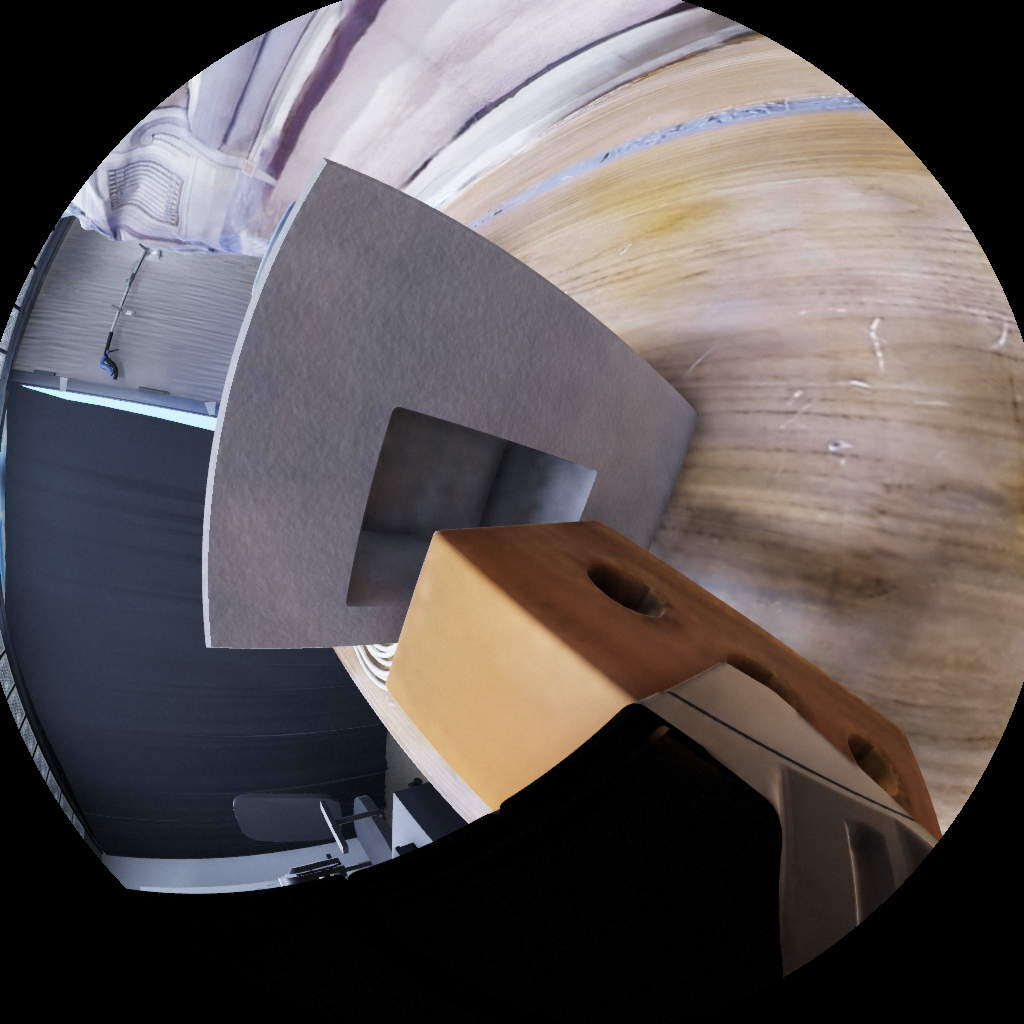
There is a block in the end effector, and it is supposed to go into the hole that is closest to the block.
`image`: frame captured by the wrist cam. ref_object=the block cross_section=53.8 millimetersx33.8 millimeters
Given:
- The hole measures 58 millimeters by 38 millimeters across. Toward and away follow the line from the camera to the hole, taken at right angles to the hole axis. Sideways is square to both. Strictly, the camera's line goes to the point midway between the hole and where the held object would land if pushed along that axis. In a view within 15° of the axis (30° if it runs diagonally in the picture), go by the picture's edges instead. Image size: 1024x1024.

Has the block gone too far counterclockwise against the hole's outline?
Yes
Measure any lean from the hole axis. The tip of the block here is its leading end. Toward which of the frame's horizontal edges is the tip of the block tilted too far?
Toward the top edge
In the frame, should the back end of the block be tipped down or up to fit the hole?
up
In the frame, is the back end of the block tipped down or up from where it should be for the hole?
down
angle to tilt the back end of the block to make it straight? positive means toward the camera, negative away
+12.7°
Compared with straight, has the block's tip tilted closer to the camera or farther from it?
Closer to the camera.
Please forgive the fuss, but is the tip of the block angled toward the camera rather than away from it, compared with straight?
Yes
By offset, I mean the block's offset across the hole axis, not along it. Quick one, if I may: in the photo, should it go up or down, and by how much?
Up, 8.7 mm
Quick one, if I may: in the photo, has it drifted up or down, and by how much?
Down, 8.7 mm
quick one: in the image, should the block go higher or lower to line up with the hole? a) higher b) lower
a
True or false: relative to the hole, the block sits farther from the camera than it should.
True
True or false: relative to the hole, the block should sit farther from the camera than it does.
False
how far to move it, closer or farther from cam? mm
closer, 5.8 mm
